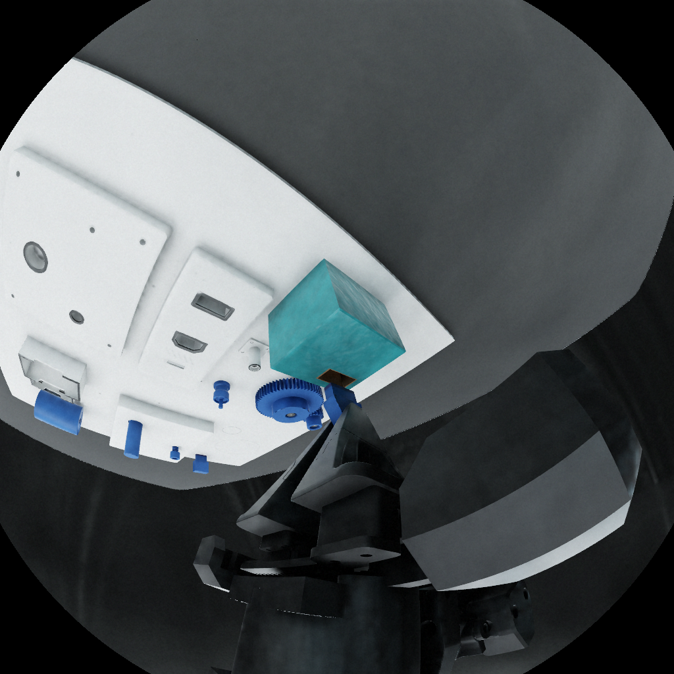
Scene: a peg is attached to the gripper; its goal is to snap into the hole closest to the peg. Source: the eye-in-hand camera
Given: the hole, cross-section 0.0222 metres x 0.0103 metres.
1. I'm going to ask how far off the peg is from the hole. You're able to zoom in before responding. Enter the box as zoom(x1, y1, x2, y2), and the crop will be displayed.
zoom(280, 340, 380, 440)
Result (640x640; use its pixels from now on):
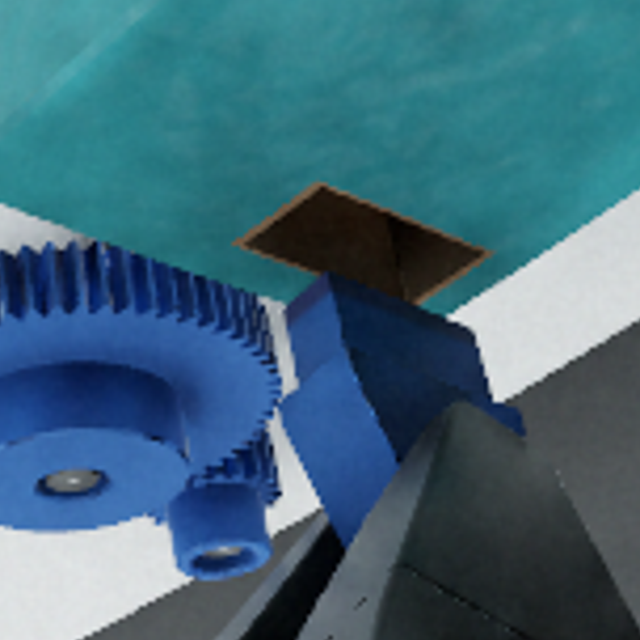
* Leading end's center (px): (380, 319)
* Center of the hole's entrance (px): (367, 249)
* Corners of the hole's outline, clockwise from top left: (242, 245), (322, 186), (485, 252), (408, 304)
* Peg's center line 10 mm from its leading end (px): (401, 409)
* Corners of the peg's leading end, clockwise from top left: (281, 309), (327, 269), (474, 328), (428, 365)
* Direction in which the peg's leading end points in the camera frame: [-0.18, -0.66, 0.73]
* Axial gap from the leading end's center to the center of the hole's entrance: 6 mm
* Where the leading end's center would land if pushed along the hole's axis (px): (368, 269)
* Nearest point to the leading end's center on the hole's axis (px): (380, 300)
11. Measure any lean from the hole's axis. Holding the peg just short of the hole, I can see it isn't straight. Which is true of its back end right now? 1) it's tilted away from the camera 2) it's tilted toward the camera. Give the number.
2
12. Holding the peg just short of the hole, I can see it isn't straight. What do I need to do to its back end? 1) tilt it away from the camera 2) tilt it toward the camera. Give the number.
1
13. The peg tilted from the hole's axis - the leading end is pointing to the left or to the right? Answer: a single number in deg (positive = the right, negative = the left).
0
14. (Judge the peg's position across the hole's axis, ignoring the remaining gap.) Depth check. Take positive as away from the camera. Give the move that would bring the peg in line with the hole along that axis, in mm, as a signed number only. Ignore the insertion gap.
-3
